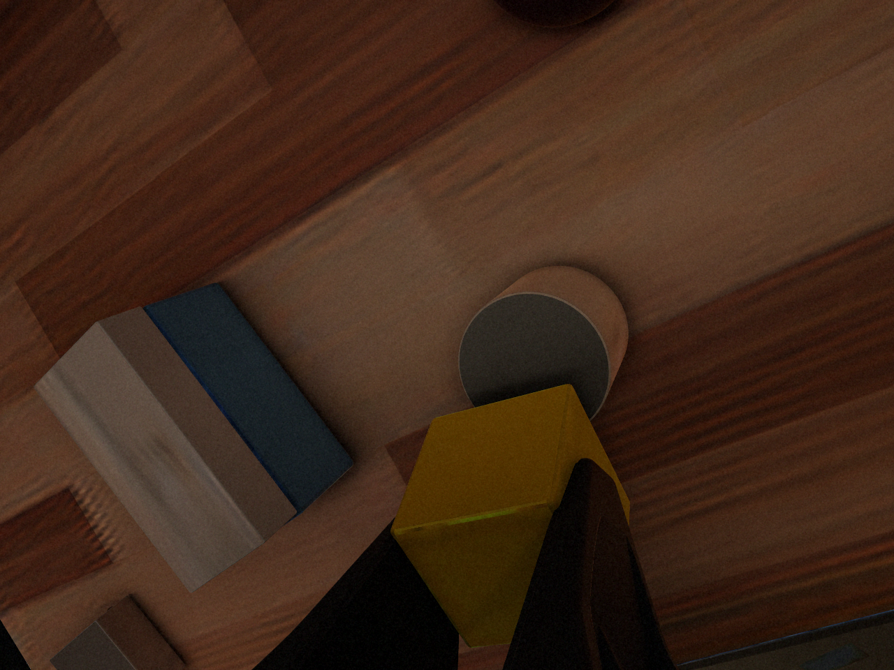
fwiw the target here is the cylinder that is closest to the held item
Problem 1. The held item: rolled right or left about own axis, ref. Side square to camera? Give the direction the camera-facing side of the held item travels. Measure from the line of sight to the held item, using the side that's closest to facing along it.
Left
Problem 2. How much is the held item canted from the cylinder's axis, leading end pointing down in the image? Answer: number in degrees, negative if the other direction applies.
-18
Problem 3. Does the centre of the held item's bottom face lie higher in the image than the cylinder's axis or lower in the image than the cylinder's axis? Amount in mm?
Lower, 15.3 mm
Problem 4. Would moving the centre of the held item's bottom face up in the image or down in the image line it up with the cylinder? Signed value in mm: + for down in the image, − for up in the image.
-15.3
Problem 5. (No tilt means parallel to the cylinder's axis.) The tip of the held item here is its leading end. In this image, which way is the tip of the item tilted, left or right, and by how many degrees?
Left, 5 degrees
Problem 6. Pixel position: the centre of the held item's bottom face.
(531, 459)
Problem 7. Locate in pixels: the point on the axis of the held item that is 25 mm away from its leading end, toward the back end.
(510, 562)
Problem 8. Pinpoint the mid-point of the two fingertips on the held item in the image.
(506, 486)
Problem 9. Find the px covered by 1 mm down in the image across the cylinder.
4.9
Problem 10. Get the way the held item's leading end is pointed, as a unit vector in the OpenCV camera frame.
[0.22, -0.54, 0.81]
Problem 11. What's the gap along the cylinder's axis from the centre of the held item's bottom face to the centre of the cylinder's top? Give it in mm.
7.9 mm
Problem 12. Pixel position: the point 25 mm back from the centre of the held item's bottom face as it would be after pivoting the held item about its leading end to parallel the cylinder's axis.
(495, 522)
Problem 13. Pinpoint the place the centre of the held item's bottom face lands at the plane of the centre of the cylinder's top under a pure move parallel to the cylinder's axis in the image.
(540, 443)
